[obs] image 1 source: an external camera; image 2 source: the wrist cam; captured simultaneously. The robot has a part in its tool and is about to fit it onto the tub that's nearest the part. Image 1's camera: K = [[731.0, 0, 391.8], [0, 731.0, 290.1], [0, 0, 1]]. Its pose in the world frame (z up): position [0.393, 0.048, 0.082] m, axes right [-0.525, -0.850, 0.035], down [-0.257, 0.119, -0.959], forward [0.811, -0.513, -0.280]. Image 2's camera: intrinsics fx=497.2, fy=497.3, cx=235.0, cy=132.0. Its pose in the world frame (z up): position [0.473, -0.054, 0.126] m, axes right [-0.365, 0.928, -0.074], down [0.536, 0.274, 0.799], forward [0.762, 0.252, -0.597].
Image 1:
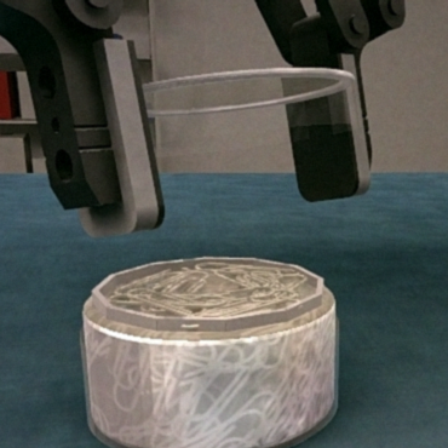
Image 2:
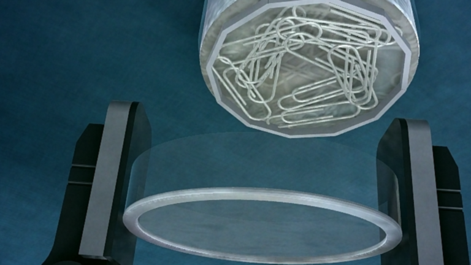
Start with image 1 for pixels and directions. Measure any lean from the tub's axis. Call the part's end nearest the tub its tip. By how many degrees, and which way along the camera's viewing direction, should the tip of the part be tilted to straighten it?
9° away from the camera
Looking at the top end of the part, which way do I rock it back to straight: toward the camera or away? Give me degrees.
Toward the camera, 9°
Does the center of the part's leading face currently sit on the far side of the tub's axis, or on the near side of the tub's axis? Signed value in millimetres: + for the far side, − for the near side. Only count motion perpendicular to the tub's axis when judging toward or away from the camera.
8.6
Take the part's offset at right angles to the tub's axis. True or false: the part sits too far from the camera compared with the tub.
True
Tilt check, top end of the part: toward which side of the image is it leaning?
Left
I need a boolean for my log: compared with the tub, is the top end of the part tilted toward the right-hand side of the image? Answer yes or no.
no
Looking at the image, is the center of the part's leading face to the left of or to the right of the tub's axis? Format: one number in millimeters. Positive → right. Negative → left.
6.4
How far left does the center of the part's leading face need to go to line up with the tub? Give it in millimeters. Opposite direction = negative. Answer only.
6.4
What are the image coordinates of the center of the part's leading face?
[236, 142]
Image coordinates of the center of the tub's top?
[213, 283]
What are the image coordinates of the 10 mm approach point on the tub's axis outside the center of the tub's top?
[211, 243]
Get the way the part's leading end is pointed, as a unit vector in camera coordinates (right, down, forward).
[0.13, 0.98, 0.16]
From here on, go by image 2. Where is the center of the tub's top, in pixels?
[306, 79]
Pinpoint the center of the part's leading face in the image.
[262, 187]
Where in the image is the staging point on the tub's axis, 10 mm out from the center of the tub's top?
[306, 107]
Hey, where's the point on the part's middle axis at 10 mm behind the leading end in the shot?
[260, 229]
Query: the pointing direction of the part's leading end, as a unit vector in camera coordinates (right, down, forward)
[0.07, -0.90, 0.42]
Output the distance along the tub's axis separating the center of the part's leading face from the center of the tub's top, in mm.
33.1 mm
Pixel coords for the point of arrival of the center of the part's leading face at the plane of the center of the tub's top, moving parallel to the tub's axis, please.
[267, 83]
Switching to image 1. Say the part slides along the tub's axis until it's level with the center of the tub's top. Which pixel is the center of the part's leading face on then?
[239, 273]
